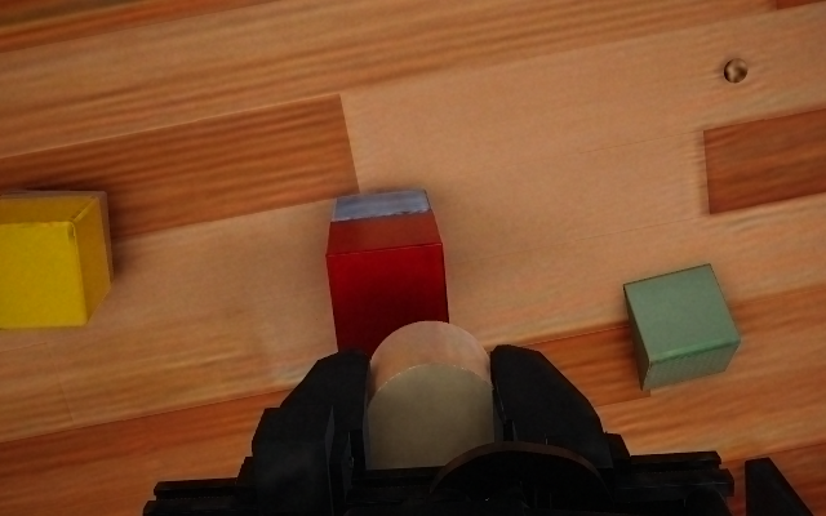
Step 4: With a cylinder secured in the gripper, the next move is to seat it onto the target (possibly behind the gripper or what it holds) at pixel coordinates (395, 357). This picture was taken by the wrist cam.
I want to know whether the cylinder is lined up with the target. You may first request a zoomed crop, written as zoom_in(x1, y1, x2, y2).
zoom_in(170, 6, 680, 516)
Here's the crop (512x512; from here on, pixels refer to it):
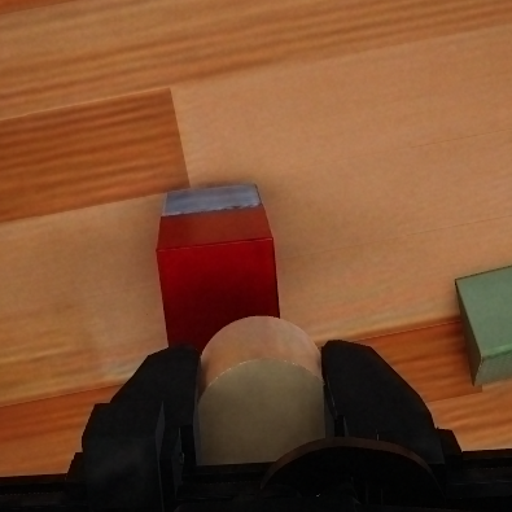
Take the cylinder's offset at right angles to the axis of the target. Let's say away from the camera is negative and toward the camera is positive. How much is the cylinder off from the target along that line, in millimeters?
+4 mm
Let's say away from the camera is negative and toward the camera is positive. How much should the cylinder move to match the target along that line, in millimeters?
-4 mm
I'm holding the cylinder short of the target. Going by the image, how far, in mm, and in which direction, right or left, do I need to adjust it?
7 mm, left
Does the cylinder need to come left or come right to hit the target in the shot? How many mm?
Left, 7 mm
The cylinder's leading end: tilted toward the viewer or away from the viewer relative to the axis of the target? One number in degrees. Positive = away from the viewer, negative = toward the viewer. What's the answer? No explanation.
5
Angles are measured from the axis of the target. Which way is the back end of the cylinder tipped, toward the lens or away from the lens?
Toward the lens
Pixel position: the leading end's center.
(260, 375)
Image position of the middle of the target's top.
(226, 352)
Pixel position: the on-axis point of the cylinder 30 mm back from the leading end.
(271, 427)
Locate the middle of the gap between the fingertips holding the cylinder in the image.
(263, 389)
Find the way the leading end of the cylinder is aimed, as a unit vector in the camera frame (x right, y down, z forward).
[-0.06, -0.21, 0.98]
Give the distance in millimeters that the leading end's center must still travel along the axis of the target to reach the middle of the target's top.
24 mm
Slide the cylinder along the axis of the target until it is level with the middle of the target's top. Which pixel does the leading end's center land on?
(253, 334)
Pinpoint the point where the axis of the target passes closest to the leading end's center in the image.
(230, 395)
